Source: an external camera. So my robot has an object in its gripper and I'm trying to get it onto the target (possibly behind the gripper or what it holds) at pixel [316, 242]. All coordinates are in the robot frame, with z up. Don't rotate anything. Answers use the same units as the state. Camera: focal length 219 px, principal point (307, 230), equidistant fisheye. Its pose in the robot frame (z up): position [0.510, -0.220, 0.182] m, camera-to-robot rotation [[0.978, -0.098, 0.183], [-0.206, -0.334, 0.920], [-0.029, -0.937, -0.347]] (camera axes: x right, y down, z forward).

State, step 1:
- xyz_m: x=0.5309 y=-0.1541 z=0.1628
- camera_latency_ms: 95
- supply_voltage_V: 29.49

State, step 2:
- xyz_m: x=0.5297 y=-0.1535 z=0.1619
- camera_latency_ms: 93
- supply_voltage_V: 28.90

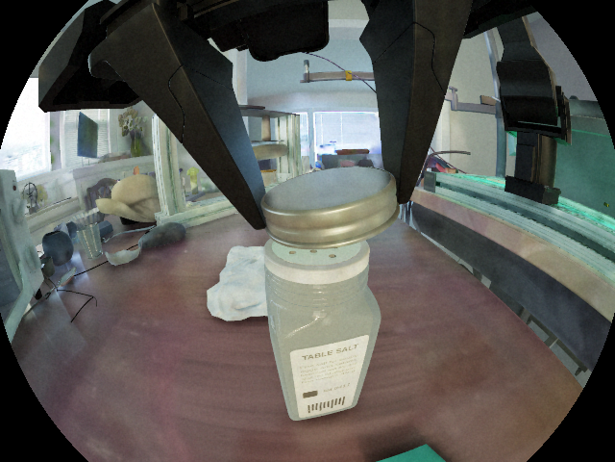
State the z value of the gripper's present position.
0.1619 m
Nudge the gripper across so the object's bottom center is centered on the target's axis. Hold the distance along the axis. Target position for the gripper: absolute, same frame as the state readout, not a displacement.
x=0.5255 y=-0.1487 z=0.1619
